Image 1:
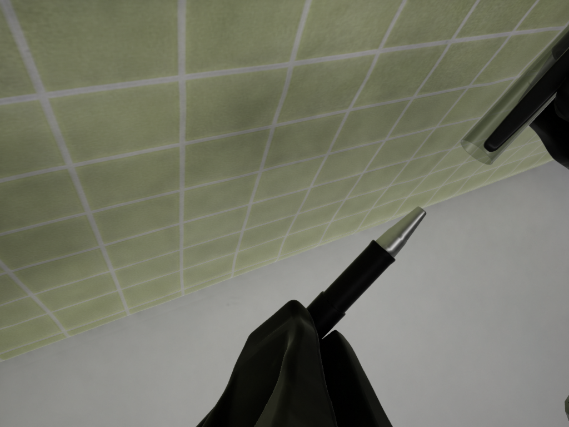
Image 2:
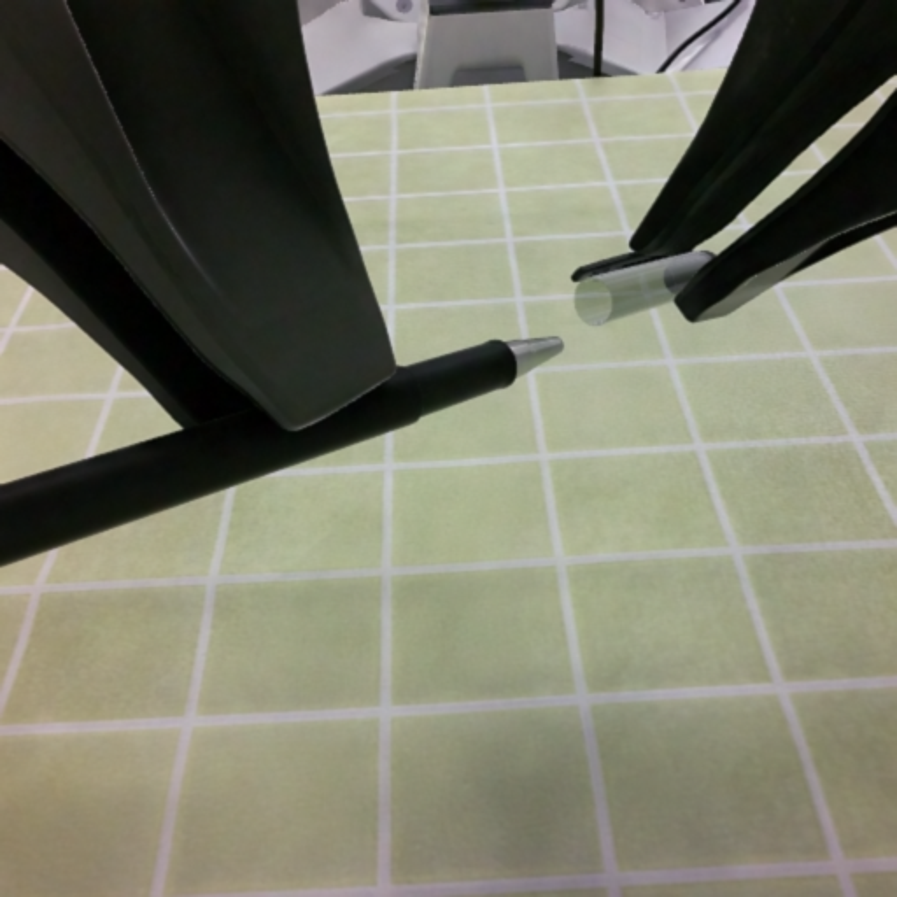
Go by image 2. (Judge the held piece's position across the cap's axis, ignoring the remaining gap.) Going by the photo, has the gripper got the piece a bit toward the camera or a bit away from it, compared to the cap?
A bit toward the camera, 4.7 mm.
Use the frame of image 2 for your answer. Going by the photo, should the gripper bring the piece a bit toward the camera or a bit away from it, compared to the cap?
A bit away from the camera, 4.7 mm.
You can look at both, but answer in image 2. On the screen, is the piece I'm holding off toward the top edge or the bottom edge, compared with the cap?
bottom
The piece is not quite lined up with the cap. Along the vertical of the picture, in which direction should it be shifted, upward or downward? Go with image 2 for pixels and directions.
Upward
